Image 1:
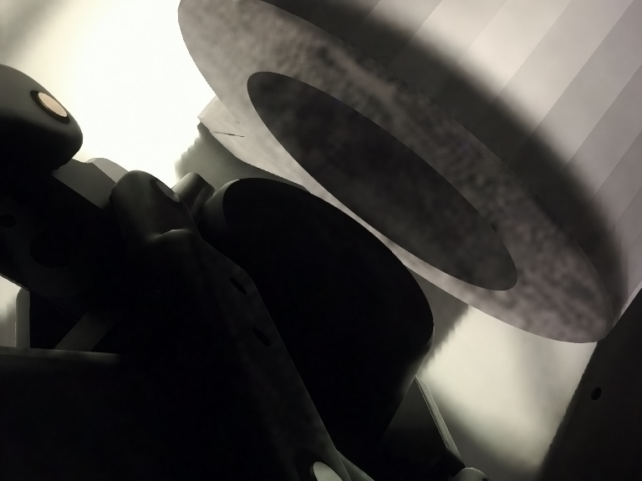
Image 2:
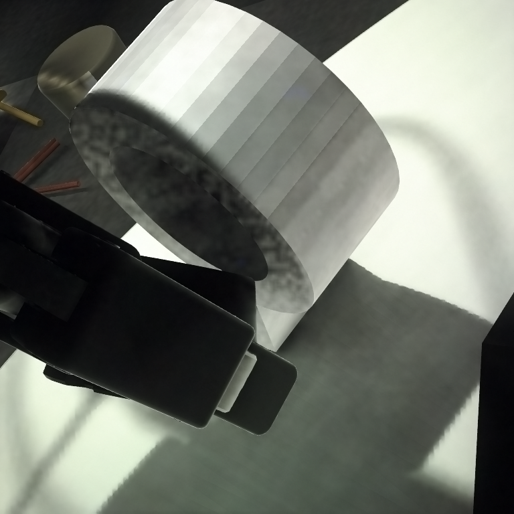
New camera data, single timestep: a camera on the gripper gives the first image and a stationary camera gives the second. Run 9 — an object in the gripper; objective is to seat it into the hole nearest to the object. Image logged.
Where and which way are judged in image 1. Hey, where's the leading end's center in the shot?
[332, 256]
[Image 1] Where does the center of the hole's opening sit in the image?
[375, 188]
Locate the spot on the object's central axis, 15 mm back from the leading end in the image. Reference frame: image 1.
[289, 314]
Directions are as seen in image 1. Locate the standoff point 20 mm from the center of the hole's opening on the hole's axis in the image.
[304, 278]
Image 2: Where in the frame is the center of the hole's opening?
[187, 215]
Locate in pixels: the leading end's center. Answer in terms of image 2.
[174, 264]
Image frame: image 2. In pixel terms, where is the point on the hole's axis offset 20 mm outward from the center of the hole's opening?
[144, 267]
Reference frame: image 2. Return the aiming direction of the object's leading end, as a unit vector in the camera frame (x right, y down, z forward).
[0.18, -0.98, 0.05]
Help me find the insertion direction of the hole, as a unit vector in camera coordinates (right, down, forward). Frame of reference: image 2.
[0.59, -0.75, 0.30]
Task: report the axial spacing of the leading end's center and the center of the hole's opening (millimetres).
13.3 mm
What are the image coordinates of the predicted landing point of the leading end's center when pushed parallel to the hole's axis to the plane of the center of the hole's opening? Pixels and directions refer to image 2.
[203, 229]
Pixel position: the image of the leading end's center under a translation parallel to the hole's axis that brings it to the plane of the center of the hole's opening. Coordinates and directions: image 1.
[377, 200]
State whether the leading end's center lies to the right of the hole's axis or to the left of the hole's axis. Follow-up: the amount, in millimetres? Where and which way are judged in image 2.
right, 6.0 mm
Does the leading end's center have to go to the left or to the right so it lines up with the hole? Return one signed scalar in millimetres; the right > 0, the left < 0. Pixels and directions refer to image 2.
-6.0
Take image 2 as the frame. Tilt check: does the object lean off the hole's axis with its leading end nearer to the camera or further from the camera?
nearer
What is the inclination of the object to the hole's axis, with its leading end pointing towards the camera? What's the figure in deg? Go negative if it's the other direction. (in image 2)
12
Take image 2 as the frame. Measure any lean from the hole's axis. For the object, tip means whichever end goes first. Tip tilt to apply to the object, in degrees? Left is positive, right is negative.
-29°
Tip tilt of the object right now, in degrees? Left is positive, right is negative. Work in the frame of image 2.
+29°
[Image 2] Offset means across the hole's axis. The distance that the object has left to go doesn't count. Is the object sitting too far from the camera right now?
Yes
